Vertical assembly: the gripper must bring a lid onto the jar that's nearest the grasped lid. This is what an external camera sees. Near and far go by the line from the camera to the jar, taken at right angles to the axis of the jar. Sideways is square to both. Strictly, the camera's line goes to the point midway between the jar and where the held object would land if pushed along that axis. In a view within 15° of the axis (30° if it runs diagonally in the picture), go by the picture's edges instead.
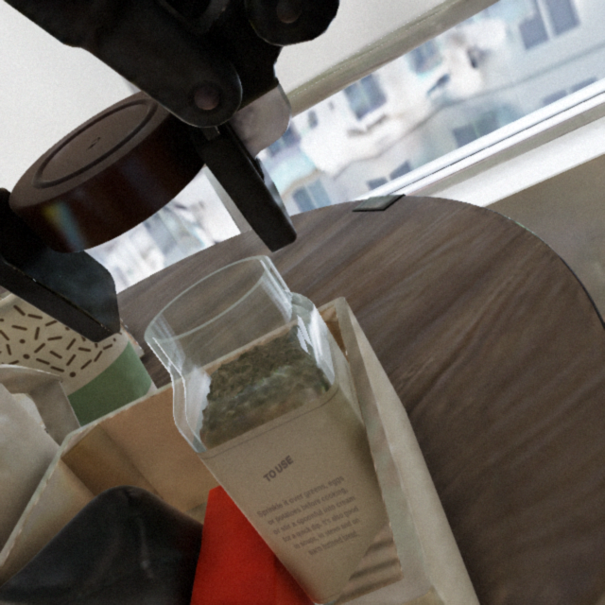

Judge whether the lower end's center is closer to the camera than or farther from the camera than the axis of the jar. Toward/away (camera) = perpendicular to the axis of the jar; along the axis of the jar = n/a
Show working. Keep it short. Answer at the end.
Lower end at [130, 186], jar at [207, 296]
Gap along the axis ≈ 33.4 mm
Pushed straight on, it lands at [208, 303]
Its miss has a component of 5.6 px closer to the camera
Scale that way ≈ 1.11 px/mm
Offset = 5.6 / 1.11 = 5.0 mm
=> Closer

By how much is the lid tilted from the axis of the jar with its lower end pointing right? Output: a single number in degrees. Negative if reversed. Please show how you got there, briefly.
Lower end at [130, 186]
10 mm back along its center line: [101, 150]
If it were straight, that would be at [103, 147]
The difference has a component of 3.2 px left
At about 4.61 px/mm, that's 3.2 / 4.61 = 0.7 mm
Its upper end leans asin(0.7 / 10) = 4° that way, so its lower end points right
=> +4

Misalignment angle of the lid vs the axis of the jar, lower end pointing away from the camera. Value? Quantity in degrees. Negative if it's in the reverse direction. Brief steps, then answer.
If it were straight, the lid would be seen about 87° from end-on
It's seen about 72° from end-on
Its upper end leans 87 - 72 = 15° closer to the camera, so its lower end points farther from the camera
=> +15
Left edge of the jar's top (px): [143, 338]
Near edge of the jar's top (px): [221, 316]
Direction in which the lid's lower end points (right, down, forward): [0.42, 0.67, 0.61]
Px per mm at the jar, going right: 3.9
